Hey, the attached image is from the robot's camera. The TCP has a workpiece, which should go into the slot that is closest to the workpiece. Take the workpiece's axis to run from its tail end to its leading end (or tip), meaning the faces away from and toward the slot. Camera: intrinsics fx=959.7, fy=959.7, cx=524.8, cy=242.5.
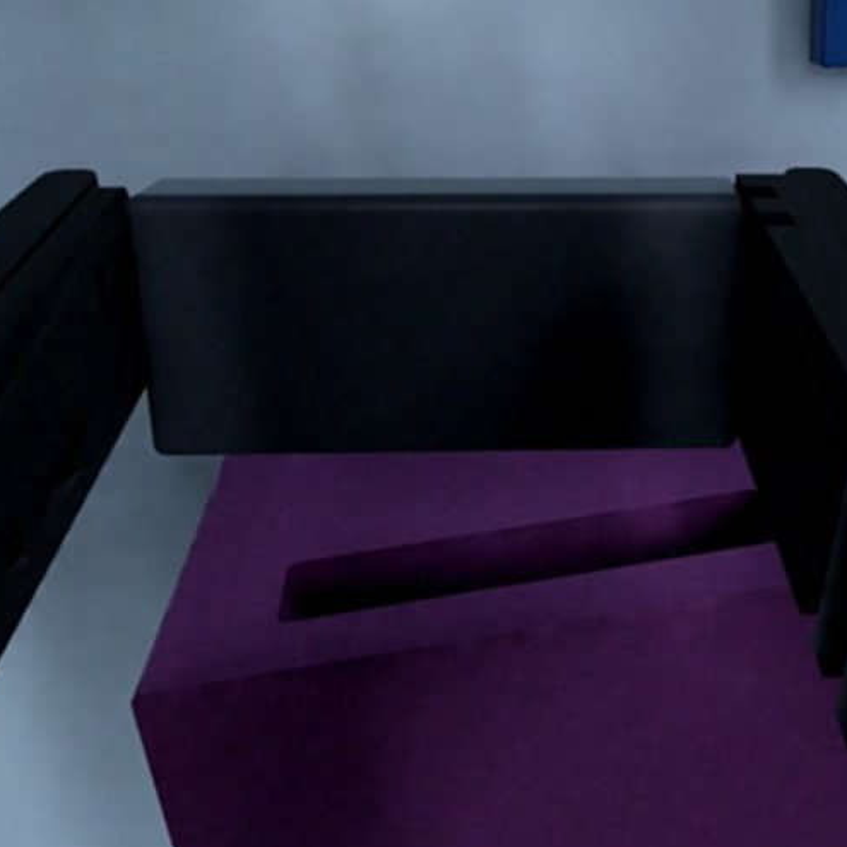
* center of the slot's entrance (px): x=531, y=551
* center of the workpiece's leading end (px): x=450, y=434
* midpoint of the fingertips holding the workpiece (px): x=447, y=271
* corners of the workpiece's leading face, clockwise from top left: x=179, y=417, x=718, y=411, x=739, y=453, x=150, y=460
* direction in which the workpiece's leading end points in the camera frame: [-0.01, 0.96, 0.29]
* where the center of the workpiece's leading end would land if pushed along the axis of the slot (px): x=477, y=617
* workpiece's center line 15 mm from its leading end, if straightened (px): x=421, y=249
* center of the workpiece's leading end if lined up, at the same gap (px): x=509, y=382
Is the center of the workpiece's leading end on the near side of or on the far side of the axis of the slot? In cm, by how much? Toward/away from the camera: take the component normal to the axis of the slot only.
near side, 0.75 cm
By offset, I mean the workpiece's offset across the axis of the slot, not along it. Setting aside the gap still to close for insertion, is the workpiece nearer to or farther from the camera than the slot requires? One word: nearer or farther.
nearer
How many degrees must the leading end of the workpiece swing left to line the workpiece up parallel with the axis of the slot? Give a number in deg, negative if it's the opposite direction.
-7
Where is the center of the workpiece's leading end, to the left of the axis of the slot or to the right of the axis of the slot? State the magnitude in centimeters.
left, 0.53 cm
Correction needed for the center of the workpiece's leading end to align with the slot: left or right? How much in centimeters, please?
right, 0.53 cm
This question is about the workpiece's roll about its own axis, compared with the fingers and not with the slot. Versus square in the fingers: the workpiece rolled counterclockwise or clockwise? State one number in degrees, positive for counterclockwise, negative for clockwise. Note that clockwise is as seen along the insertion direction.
0
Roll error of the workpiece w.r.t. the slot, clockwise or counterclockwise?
clockwise
